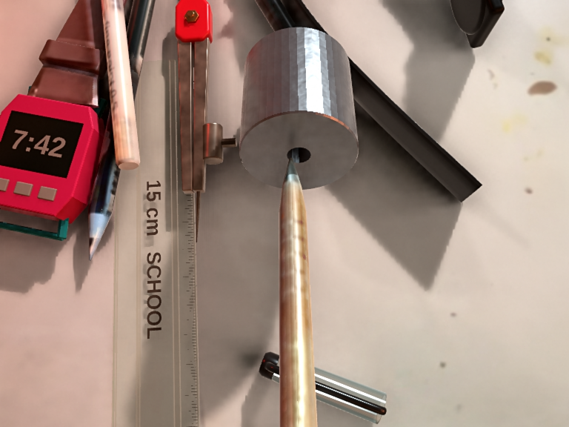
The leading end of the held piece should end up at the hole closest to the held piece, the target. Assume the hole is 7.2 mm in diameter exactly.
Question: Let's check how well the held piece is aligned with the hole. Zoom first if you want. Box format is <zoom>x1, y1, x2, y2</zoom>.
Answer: <zoom>220, 130, 360, 270</zoom>
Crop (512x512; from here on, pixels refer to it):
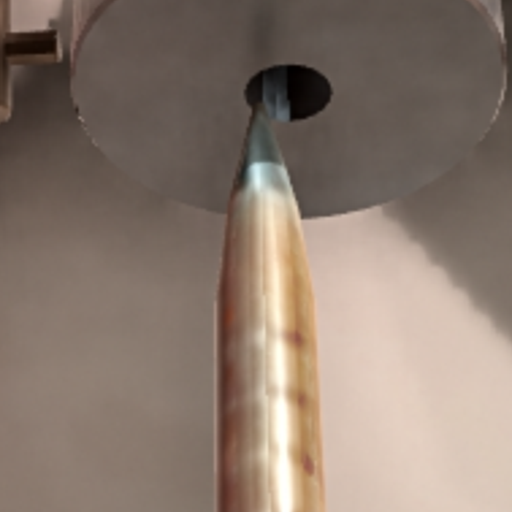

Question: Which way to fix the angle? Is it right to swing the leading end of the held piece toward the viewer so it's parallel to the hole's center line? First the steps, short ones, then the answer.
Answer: If it were straight, the held piece would be seen about 50° from end-on
It's seen about 42° from end-on
Its back end leans 50 - 42 = 8° toward the viewer, so its leading end points away from the viewer
Answer: yes

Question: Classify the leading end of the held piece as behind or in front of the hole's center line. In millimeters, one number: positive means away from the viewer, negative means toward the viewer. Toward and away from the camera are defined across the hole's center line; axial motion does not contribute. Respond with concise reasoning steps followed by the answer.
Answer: Leading end at (259, 106), hole at (288, 93)
Gap along the axis ≈ 2.0 mm
Pushed straight in, it lands at (259, 88)
Its miss has a component of 5.8 px toward the viewer
Scale that way ≈ 7.9 px/mm
Offset = 5.8 / 7.9 = 0.7 mm
Answer: -0.7

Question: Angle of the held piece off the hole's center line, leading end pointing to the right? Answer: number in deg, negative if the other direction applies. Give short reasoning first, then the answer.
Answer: Leading end at (259, 106)
30 mm back along its center line: (266, 392)
If it were straight, that would be at (263, 426)
The difference has a component of 4.2 px to the right
At about 13.97 px/mm, that's 4.2 / 13.97 = 0.3 mm
Its back end leans asin(0.3 / 30) = 1° that way, so its leading end points to the left
Answer: -1
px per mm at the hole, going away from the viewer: 7.9
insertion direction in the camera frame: [0.00, -0.83, 0.55]
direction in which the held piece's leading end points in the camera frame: [-0.01, -0.75, 0.66]
